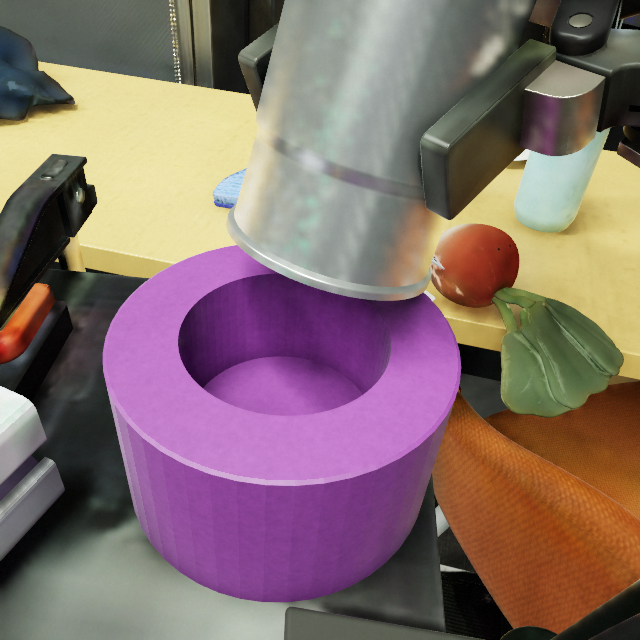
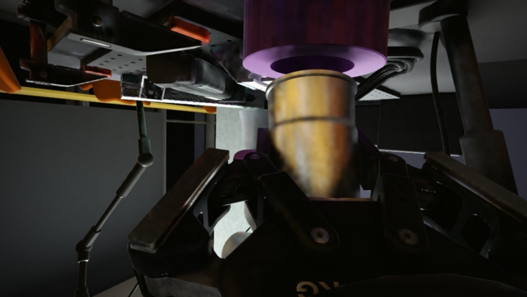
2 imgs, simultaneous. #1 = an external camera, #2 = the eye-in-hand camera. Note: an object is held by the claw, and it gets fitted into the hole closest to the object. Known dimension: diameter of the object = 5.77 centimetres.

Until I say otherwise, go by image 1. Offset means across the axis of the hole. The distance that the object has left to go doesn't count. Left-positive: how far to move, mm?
10 mm

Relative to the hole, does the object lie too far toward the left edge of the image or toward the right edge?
It lies too far toward the right edge.

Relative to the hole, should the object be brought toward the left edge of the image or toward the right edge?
It should be brought toward the left edge.

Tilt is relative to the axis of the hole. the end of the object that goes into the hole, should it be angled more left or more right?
right

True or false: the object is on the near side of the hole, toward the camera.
False

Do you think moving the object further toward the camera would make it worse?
No

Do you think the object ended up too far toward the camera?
No

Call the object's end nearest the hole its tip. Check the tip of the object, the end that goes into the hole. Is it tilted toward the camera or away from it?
Toward the camera
